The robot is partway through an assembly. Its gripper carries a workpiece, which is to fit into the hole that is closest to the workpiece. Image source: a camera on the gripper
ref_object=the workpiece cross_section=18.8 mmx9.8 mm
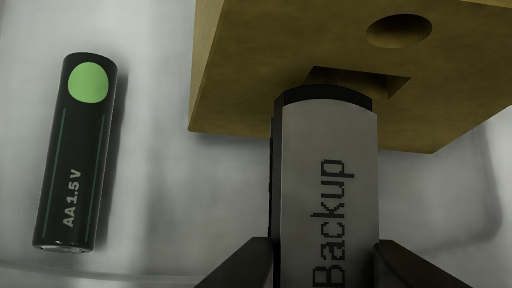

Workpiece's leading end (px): (322, 89)
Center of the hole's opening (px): (353, 83)
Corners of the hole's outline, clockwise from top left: (313, 65), (411, 77), (387, 100), (297, 89)
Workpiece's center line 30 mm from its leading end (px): (322, 242)
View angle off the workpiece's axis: 73°
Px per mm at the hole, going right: 5.1
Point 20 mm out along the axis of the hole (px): (357, 180)

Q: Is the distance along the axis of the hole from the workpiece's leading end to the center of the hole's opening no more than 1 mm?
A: Yes
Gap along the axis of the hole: 1.0 mm
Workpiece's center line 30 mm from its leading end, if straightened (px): (326, 239)

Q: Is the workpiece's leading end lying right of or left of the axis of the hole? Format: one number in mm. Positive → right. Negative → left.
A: -6.1

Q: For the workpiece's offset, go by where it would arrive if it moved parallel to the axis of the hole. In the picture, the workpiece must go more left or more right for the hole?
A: More right

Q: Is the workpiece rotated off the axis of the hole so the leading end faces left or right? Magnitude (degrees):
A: Right, 2°

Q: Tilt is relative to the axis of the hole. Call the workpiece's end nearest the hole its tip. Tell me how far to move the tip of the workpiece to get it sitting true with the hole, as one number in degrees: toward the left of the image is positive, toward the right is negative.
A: 2°

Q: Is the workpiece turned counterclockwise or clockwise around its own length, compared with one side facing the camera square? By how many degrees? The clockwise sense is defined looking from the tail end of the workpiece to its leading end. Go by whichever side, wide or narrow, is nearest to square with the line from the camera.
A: Clockwise, 20°

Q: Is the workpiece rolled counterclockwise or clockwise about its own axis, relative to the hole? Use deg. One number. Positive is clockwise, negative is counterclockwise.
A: 1

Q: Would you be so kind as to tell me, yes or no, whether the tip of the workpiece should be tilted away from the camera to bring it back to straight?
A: Yes

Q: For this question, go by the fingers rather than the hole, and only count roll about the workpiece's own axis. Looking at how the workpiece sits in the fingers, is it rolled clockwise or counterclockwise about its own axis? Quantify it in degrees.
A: Clockwise, 15°
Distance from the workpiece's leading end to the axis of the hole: 6.1 mm
